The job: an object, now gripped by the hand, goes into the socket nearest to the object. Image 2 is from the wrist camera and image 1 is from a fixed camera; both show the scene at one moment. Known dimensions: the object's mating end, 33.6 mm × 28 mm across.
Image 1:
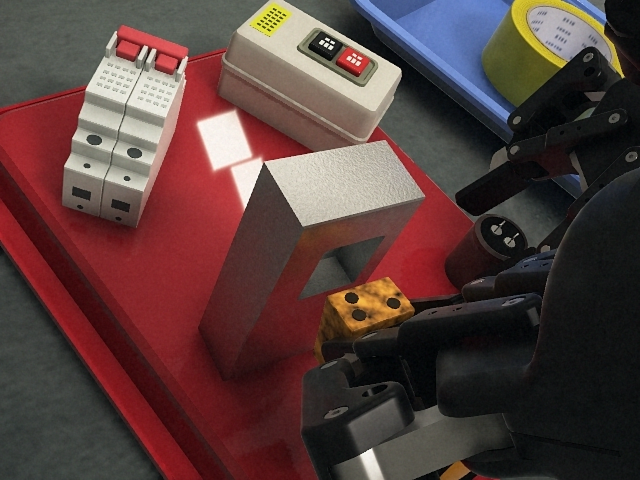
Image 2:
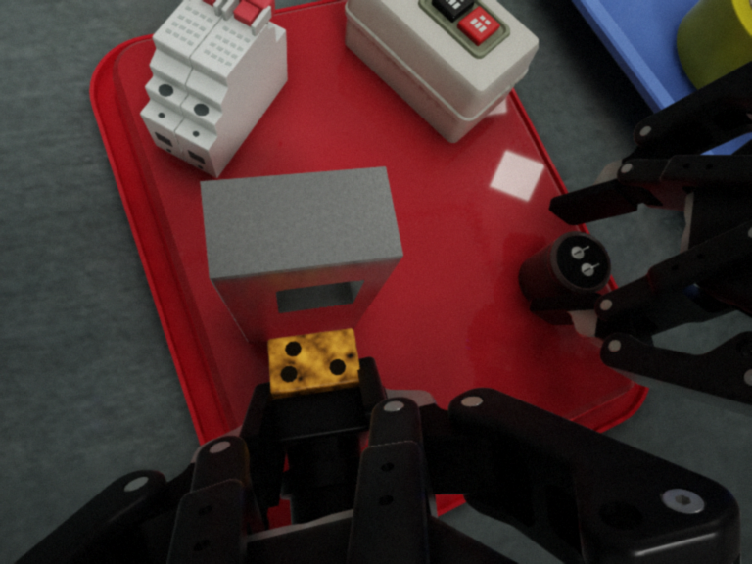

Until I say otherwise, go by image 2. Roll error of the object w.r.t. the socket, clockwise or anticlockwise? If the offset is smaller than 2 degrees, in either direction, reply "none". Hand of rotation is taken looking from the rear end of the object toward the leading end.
Anticlockwise
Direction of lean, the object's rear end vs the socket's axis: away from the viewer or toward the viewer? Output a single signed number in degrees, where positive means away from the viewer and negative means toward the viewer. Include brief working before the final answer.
If it were straight, the object would be seen about 83° from end-on
It's seen about 69° from end-on
Its rear end leans 83 - 69 = 14° toward the viewer, so its leading end points away from the viewer
Answer: -14
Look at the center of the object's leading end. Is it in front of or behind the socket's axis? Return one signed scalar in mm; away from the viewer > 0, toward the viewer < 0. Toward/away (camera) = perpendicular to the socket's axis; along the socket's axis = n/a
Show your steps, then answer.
Image 2: leading end at [313, 350], socket at [318, 297]
Image 1: leading end at [349, 315], socket at [340, 268]
Let g be the gap along the axis, d the offset away from image 2's camera, and s the offset to the right in image 2
s ≈ -4.5 mm
In image 2 it looks 18.1 mm out along the axis: 0.97 g + 0.23 d = 18.1
In image 1 it looks -6.5 mm across the axis (right is positive): -0.53 d + 0.85 s = -6.5
Solving: g = 17.5 mm, d = 5.0 mm
Answer: 5.0
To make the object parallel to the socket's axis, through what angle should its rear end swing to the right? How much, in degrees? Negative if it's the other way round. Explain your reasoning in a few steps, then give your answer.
Leading end at [313, 350]
50 mm back along its center line: [330, 504]
If it were straight, that would be at [334, 501]
The difference has a component of 3.7 px to the left
At about 3.21 px/mm, that's 3.7 / 3.21 = 1.2 mm
Its rear end leans asin(1.2 / 50) = 1° that way, so its leading end points to the right
Answer: 1
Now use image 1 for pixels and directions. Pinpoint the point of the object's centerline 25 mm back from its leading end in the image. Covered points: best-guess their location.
[386, 363]
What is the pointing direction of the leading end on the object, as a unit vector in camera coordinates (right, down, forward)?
[-0.50, -0.63, 0.59]
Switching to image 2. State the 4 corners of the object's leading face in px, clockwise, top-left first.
[266, 338], [353, 326], [351, 361], [278, 371]
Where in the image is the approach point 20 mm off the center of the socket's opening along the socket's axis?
[327, 354]
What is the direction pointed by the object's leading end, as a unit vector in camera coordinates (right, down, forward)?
[-0.17, -0.87, 0.47]
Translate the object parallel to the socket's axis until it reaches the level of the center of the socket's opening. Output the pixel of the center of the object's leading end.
[306, 302]
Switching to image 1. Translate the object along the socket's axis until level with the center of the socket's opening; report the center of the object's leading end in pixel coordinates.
[327, 278]
